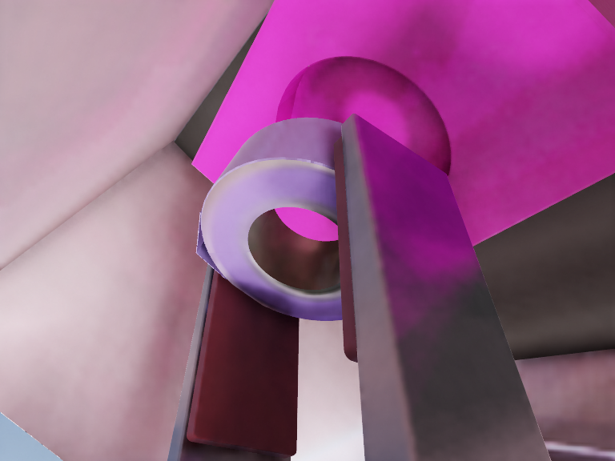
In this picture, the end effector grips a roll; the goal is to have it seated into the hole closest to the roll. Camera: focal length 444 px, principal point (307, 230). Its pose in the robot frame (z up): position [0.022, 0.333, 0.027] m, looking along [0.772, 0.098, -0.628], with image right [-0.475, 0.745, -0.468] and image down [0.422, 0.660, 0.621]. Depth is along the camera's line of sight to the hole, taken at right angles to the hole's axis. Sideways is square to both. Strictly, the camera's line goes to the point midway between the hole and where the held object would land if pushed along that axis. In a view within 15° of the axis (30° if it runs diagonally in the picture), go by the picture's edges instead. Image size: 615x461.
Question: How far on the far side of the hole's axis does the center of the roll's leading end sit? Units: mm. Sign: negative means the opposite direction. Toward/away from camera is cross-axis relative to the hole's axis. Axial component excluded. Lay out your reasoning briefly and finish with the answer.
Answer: Leading end at (311, 204), hole at (351, 148)
Gap along the axis ≈ 21.3 mm
Pushed straight in, it lands at (348, 158)
Its miss has a component of 8.9 px to the far side
Scale that way ≈ 2.94 px/mm
Offset = 8.9 / 2.94 = 3.0 mm
Answer: 3.0

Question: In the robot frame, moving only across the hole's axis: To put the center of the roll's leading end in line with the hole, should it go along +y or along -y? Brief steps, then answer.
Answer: Move right ≈ -0.9 mm, along [-0.08, 1.00, 0.00]
Move to the far side ≈ -3.0 mm, along [1.00, 0.08, 0.00]
y: -0.9 × 1.0 + -3.0 × 0.08 = -1.1 mm
Answer: -y

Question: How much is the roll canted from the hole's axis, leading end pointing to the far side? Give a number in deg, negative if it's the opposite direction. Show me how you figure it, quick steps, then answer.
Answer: Leading end at (311, 204)
10 mm back along its center line: (300, 230)
If it were straight, that would be at (290, 230)
The difference has a component of 5.1 px to the near side
At about 2.77 px/mm, that's 5.1 / 2.77 = 1.8 mm
Its rear end leans asin(1.8 / 10) = 10° that way, so its leading end points to the far side
Answer: 10

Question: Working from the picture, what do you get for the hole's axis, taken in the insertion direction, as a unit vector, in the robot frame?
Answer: [0.00, 0.00, -1.00]

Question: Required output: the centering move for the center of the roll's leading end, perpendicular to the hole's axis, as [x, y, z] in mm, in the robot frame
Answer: [-2.9, -1.2, 0.0]

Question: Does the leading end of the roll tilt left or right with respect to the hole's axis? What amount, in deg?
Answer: Left, 10°

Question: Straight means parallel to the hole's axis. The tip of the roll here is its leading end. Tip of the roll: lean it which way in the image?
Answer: Right

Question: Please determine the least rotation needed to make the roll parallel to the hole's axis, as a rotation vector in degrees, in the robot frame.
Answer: [9, 11, 0]

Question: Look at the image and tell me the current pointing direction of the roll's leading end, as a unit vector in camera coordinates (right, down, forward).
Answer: [0.24, -0.62, 0.75]

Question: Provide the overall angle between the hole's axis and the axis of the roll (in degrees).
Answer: 15°
